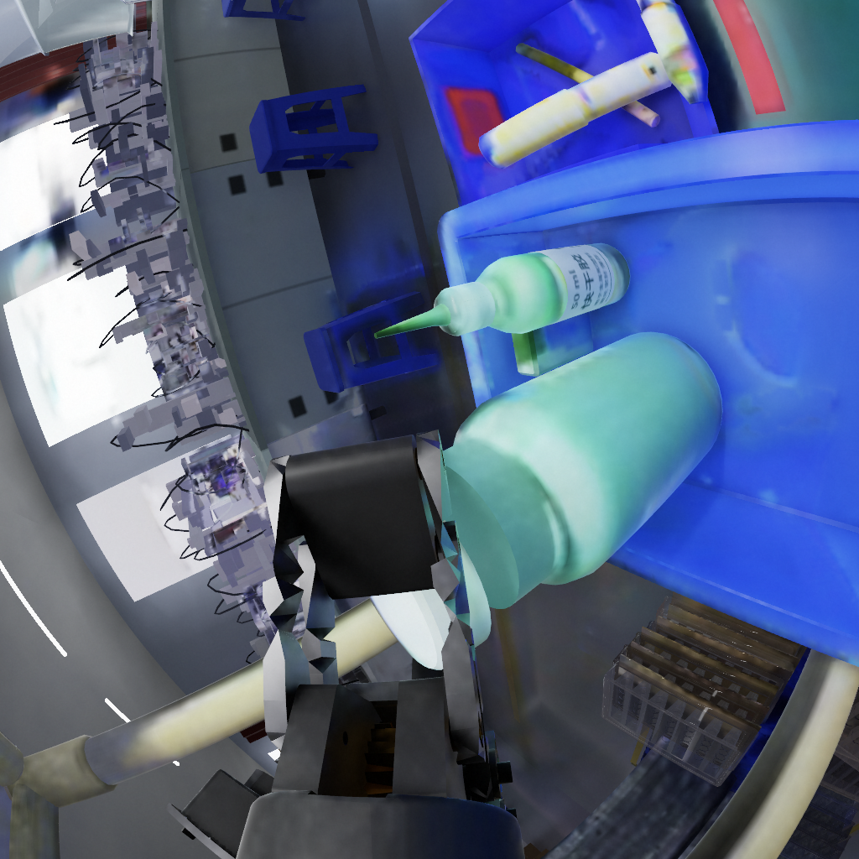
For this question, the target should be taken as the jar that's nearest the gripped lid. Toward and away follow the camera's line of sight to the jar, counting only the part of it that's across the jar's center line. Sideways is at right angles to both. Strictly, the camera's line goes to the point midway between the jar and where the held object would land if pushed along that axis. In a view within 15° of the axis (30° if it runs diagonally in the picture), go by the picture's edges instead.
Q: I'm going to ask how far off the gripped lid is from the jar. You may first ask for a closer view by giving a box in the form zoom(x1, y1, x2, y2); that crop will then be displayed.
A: zoom(330, 340, 600, 610)
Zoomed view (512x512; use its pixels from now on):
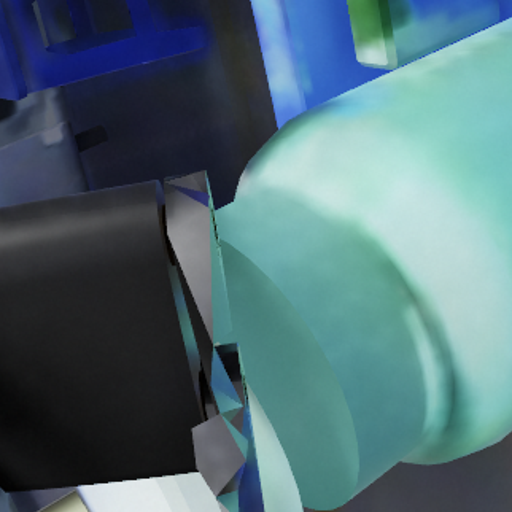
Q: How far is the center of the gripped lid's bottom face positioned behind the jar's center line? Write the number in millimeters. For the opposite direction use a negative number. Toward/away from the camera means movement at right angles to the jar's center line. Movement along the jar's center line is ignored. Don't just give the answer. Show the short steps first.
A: Leading end at (192, 431), jar at (244, 376)
Gap along the axis ≈ 11.2 mm
Pushed straight on, it lands at (238, 402)
Its miss has a component of 19.5 px away from the viewer
Scale that way ≈ 2.01 px/mm
Offset = 19.5 / 2.01 = 9.7 mm
Final answer: 9.7
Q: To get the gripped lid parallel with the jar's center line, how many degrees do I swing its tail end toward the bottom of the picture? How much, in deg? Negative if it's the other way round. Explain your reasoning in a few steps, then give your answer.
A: Leading end at (192, 431)
10 mm back along its center line: (148, 455)
If it were straight, that would be at (149, 457)
The difference has a component of 1.7 px toward the top of the picture
At about 5.27 px/mm, that's 1.7 / 5.27 = 0.3 mm
Its tail end leans asin(0.3 / 10) = 2° that way, so its leading end points toward the bottom of the picture
Final answer: 2
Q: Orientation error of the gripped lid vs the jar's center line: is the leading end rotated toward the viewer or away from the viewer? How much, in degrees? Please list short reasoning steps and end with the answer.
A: If it were straight, the gripped lid would be seen about 72° from end-on
It's seen about 70° from end-on
Its tail end leans 72 - 70 = 2° toward the viewer, so its leading end points away from the viewer
Final answer: 2 deg away
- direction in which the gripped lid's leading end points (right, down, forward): [0.82, -0.34, 0.46]
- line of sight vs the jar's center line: 67 deg
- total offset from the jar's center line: 10.4 mm
